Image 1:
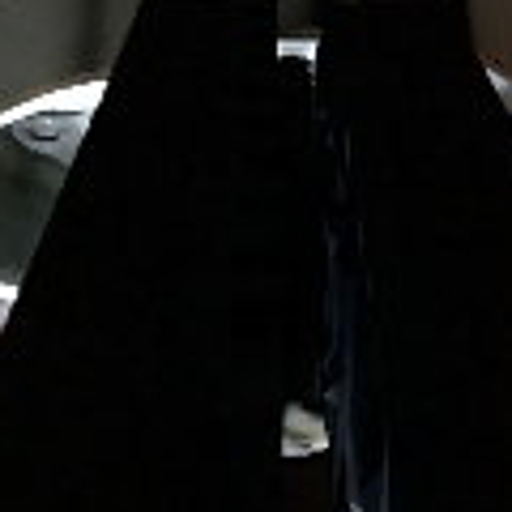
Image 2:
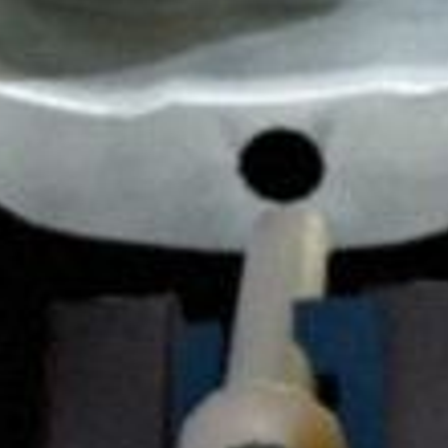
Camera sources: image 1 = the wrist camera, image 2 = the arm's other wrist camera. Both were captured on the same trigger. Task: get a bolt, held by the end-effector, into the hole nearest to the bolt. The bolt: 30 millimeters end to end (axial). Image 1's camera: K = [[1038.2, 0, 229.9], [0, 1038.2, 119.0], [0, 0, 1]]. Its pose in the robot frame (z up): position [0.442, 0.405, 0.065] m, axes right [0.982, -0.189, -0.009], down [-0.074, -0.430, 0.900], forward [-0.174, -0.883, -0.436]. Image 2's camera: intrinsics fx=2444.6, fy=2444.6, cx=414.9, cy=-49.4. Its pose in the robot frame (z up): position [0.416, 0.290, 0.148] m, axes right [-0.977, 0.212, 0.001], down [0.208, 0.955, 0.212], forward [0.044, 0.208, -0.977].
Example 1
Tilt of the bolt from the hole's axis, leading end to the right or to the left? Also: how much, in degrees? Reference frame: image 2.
1° left

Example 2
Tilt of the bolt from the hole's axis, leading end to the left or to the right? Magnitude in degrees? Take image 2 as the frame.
1° left

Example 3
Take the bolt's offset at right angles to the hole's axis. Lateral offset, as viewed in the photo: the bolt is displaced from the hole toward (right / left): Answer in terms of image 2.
Right

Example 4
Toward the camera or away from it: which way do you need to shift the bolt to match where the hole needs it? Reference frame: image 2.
Toward

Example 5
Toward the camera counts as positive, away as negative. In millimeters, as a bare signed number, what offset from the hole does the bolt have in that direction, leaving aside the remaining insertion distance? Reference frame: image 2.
-3.0

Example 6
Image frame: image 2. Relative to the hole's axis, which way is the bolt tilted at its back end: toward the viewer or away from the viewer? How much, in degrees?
1° away

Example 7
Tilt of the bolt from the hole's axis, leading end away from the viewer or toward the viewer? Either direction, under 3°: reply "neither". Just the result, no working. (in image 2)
neither
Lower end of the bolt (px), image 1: [288, 71]
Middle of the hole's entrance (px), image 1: [290, 68]
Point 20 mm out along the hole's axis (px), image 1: [295, 293]
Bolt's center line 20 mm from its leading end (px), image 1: [290, 306]
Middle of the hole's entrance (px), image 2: [281, 169]
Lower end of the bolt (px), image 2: [288, 236]
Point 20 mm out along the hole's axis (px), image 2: [258, 300]
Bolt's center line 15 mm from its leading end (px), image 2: [275, 345]
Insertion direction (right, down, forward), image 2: [0.00, -0.21, 0.98]
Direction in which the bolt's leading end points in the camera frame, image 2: [-0.01, -0.23, 0.97]
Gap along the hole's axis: 2.0 mm
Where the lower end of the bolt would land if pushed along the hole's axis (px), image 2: [290, 224]
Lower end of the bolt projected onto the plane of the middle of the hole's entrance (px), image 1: [288, 50]
